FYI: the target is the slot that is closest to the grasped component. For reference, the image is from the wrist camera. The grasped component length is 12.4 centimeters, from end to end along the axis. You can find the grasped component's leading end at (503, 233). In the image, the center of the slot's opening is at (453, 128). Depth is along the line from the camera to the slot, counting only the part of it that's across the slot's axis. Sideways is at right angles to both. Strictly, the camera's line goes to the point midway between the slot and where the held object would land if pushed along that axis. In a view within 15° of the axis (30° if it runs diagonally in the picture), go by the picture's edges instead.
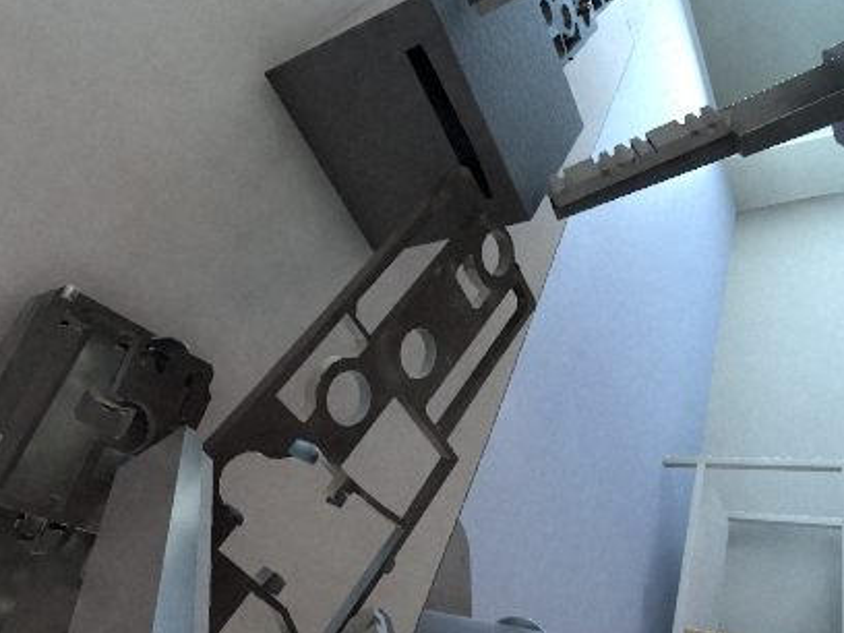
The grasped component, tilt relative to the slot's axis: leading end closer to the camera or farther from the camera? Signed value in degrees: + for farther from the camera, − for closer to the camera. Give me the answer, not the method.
-11
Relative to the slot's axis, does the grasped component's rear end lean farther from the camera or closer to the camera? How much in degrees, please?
11° farther
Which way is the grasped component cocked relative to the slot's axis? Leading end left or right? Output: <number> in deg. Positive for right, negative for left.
4
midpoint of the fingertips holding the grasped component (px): (273, 558)
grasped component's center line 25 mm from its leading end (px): (444, 309)
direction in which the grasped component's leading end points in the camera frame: [0.52, -0.71, 0.47]
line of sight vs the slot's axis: 35°
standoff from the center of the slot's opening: 20.4 mm
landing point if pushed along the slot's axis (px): (531, 186)
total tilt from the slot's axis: 12°
